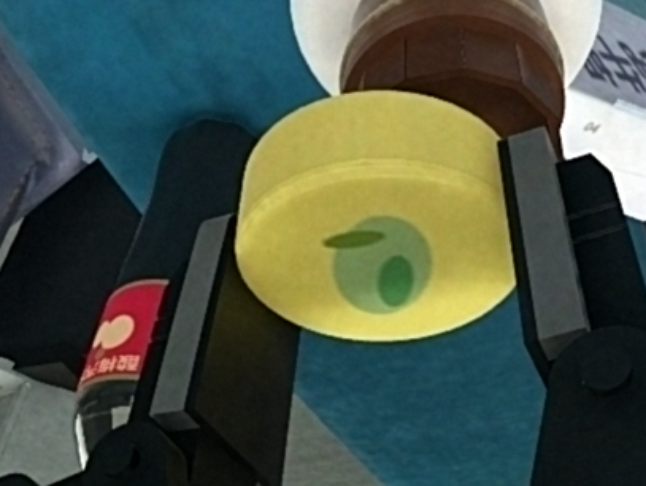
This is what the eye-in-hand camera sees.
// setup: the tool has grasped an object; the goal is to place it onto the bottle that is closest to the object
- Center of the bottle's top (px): (456, 158)
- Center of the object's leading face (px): (380, 187)
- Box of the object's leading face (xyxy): [245, 85, 515, 267]
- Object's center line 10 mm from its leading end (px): (381, 240)
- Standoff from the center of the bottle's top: 8.9 mm
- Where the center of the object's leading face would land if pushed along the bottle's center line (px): (382, 149)
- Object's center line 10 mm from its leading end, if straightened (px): (378, 235)
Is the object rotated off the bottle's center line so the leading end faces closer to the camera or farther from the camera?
Closer
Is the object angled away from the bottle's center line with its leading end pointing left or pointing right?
Left
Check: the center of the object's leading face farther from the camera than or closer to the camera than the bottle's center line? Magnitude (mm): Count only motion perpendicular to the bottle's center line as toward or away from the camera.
Closer, 2.1 mm
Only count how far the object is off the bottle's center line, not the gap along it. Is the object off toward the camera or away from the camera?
toward the camera
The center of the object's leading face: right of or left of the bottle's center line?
Left
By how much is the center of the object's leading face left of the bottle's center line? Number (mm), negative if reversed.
+11.6
